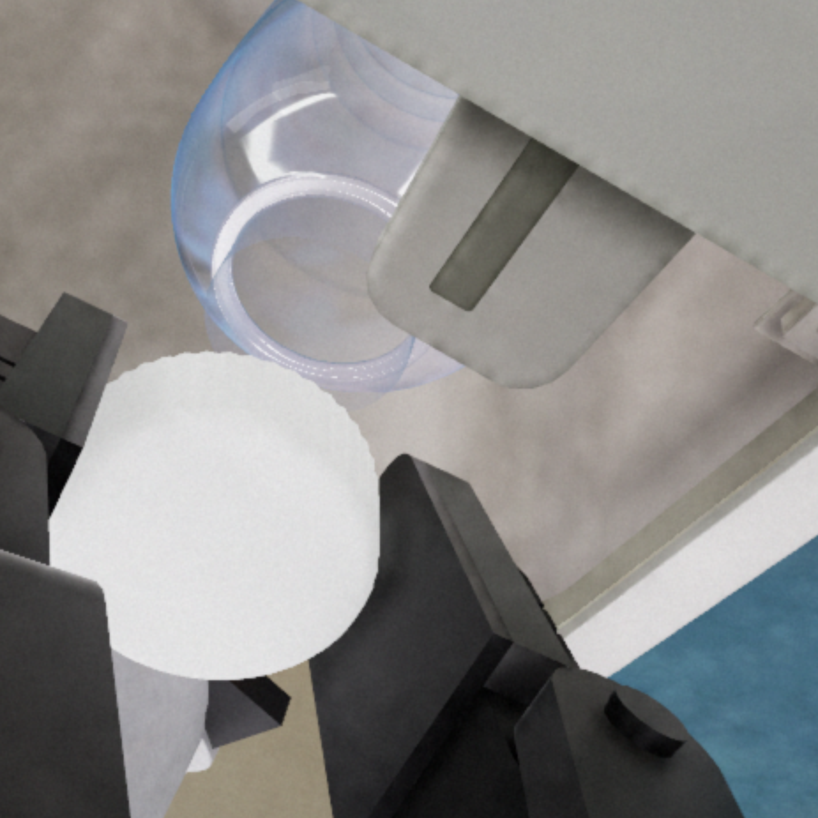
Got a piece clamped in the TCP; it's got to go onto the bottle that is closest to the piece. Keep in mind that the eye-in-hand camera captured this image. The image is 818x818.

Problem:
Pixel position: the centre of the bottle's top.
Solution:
(324, 288)
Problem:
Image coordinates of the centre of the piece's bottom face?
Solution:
(216, 493)
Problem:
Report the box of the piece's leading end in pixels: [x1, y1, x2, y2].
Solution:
[59, 350, 378, 615]
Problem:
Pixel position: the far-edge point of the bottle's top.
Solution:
(284, 373)
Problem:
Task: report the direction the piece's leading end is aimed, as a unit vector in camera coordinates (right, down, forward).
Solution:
[0.12, -0.53, 0.84]
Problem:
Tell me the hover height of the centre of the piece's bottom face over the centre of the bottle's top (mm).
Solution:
41 mm
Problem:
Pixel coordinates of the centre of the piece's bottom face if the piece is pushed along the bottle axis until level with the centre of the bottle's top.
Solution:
(319, 275)
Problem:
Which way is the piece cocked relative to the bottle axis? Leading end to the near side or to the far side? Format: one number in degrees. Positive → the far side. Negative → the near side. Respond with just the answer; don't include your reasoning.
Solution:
14
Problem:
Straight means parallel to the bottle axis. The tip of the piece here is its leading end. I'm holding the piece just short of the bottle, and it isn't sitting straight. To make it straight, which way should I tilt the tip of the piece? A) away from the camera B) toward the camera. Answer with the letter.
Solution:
B
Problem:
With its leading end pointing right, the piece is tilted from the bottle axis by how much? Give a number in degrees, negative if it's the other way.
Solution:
-9
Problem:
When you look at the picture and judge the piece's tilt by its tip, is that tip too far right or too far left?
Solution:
The tip is too far left.
